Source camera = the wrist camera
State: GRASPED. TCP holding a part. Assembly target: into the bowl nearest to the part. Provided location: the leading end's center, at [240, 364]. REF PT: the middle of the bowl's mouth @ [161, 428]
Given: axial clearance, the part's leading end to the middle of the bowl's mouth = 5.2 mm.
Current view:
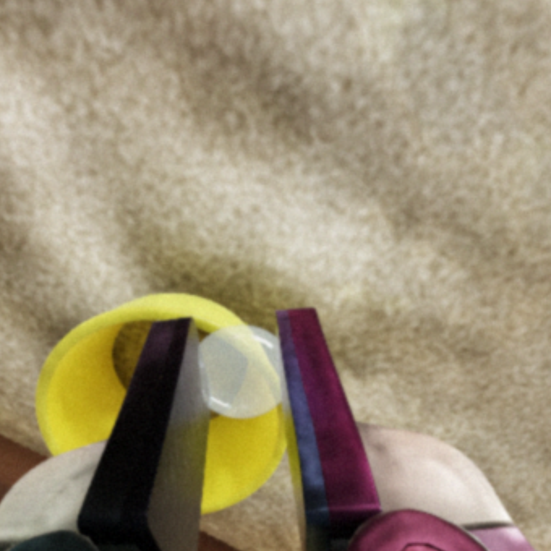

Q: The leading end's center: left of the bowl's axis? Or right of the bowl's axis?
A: Right
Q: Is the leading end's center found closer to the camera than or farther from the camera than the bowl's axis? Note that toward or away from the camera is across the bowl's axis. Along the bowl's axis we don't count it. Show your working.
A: Leading end at [240, 364], bowl at [161, 428]
Gap along the axis ≈ 5.2 mm
Pushed straight in, it lands at [241, 352]
Its miss has a component of 91.0 px closer to the camera
Scale that way ≈ 3.81 px/mm
Offset = 91.0 / 3.81 = 23.9 mm
=> Closer
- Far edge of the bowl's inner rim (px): [147, 509]
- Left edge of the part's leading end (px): [195, 354]
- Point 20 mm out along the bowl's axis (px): [138, 498]
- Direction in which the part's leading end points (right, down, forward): [0.02, -0.43, 0.90]
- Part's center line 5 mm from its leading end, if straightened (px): [240, 377]
